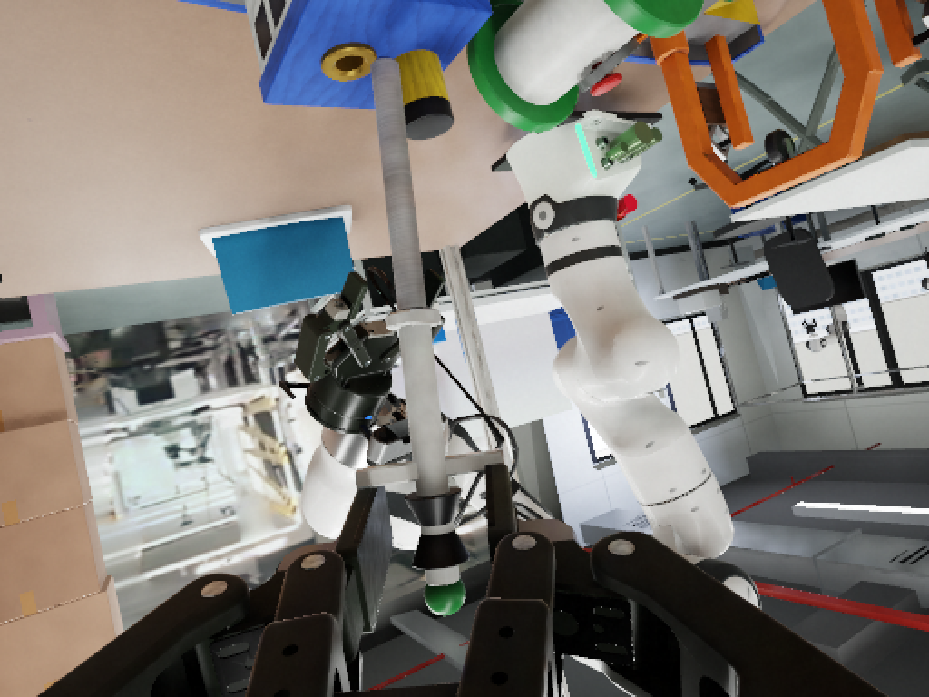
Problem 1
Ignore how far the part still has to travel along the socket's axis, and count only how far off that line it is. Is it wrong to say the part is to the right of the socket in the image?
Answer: No

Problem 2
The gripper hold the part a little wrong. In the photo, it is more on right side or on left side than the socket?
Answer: Right side

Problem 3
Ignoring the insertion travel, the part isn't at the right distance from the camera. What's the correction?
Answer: Move it farther from the camera.

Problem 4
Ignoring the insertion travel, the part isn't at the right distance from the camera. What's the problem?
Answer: It's too close to the camera.

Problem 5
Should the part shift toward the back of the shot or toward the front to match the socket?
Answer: Toward the back

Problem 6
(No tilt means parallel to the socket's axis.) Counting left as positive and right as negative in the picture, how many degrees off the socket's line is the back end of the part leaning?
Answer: 6.9°

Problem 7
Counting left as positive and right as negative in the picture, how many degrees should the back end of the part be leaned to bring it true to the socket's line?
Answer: -6.9°
